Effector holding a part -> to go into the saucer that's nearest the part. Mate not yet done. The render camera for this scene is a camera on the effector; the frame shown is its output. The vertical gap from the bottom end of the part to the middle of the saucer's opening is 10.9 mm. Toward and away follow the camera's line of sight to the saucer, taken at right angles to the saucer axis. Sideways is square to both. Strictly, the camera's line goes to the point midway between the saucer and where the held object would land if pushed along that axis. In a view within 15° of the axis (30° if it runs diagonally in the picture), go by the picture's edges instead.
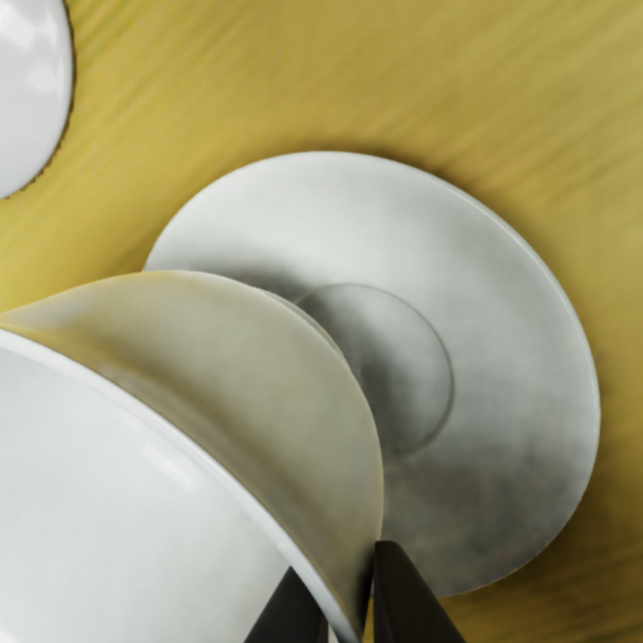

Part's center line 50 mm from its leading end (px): [76, 593]
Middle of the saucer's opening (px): [340, 397]
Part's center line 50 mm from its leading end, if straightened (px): [92, 548]
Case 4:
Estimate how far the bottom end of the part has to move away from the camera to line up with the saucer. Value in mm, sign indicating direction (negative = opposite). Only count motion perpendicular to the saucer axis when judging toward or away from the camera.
+0.7
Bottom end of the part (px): [263, 373]
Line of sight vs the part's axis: 48 degrees
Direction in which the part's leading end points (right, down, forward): [0.42, -0.50, 0.76]
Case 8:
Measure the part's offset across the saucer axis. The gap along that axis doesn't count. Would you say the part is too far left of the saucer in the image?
Yes
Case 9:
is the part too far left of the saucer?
yes
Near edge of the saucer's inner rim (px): [486, 234]
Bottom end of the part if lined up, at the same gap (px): [318, 425]
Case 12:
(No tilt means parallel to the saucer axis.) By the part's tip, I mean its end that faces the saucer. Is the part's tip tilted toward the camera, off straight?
Yes.
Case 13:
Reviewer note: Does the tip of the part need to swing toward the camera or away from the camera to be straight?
The tip needs to swing 12° away from the camera.
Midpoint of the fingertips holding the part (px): [351, 576]
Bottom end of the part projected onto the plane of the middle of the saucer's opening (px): [288, 348]
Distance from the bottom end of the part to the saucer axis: 13.4 mm
